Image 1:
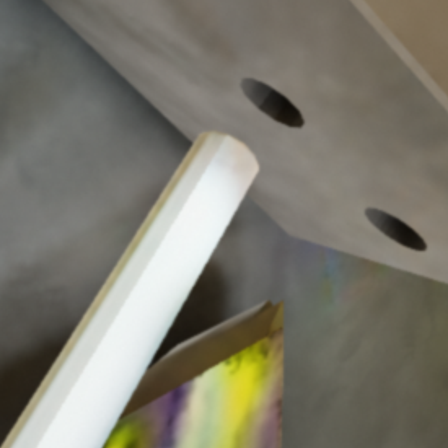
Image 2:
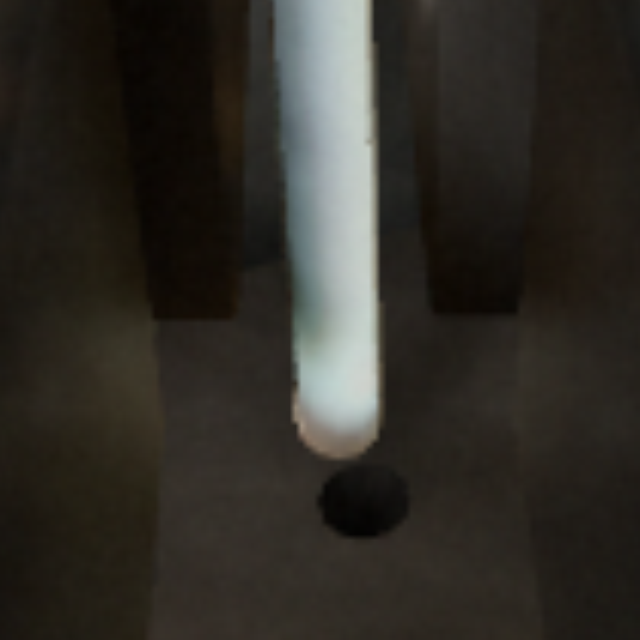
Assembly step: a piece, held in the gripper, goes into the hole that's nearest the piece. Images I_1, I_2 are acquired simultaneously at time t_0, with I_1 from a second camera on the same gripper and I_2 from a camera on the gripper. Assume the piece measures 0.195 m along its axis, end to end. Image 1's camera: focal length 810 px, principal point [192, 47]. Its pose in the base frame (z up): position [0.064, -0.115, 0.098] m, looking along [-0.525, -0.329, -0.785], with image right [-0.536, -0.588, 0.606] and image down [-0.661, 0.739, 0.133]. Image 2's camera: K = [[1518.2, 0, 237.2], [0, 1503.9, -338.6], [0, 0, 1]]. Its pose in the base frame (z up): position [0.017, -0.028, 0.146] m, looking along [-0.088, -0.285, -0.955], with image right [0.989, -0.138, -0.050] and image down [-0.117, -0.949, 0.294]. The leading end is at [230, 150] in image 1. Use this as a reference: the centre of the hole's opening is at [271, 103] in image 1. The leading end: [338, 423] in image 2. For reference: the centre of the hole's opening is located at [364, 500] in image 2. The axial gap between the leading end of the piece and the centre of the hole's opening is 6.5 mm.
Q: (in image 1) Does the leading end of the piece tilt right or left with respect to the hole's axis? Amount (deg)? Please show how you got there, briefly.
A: Leading end at [230, 150]
30 mm back along its center line: [84, 393]
If it were straight, that would be at [61, 380]
The difference has a component of 25.8 px right
At about 10.31 px/mm, that's 25.8 / 10.31 = 2.5 mm
Its tail end leans asin(2.5 / 30) = 5° that way, so its leading end points left
=> Left, 5 deg
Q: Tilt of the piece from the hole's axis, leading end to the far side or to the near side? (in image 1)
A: Far side
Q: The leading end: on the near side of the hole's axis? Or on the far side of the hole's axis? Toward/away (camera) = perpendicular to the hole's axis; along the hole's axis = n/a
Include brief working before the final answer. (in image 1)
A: Image 1: leading end at [230, 150], hole at [271, 103]
Image 2: leading end at [338, 423], hole at [364, 500]
Let g be the gap along the axis, d the offset away from image 1's camera, and s the offset to the right in image 1
s ≈ -0.6 mm
In image 1 it looks 7.1 mm out along the axis: 0.94 g + 0.33 d = 7.1
In image 2 it looks -1.4 mm across the axis (right is positive): -0.58 d - 0.81 s = -1.4
Solving: g = 6.4 mm, d = 3.3 mm
=> Far side
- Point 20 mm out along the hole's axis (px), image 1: [165, 248]
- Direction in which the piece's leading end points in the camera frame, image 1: [0.48, -0.69, 0.54]
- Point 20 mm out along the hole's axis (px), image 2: [339, 325]
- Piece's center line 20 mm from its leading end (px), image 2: [332, 284]
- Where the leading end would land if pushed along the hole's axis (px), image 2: [346, 477]
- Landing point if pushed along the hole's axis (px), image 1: [261, 107]
